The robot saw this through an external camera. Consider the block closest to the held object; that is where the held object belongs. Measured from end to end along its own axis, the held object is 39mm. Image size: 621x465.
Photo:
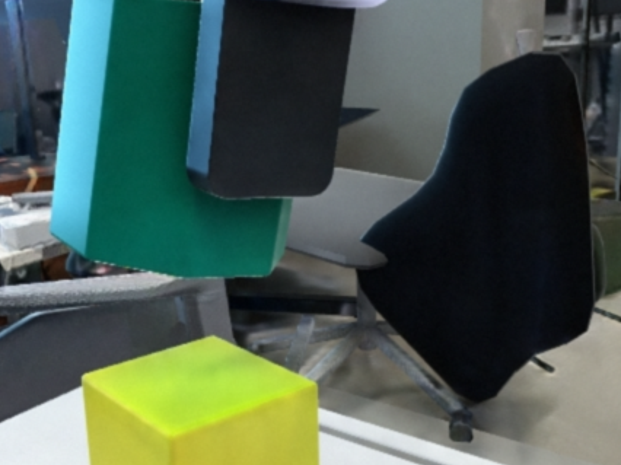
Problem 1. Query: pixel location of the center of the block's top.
(195, 377)

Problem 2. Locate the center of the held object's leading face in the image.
(169, 246)

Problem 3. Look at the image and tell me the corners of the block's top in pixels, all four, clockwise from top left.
(77, 373), (214, 332), (321, 381), (170, 436)

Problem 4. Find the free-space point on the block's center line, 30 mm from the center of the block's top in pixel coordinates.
(185, 204)

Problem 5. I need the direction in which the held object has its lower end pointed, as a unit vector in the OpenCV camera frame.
[-0.13, 0.97, 0.21]

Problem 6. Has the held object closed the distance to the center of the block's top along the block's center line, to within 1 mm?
No

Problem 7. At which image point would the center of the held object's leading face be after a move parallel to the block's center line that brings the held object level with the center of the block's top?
(177, 365)

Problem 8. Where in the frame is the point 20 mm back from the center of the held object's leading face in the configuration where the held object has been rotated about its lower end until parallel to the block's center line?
(161, 129)

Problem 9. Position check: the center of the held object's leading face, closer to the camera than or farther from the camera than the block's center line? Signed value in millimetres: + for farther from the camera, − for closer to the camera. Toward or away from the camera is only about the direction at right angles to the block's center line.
+6

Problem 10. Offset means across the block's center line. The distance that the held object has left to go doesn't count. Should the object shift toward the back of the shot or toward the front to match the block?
Toward the front

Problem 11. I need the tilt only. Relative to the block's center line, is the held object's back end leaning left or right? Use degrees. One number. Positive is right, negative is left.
+11.1

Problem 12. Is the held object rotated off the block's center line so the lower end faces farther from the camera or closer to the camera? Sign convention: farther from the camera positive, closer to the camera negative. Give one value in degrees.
-1.2

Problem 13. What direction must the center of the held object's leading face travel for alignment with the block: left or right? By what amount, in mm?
3 mm right
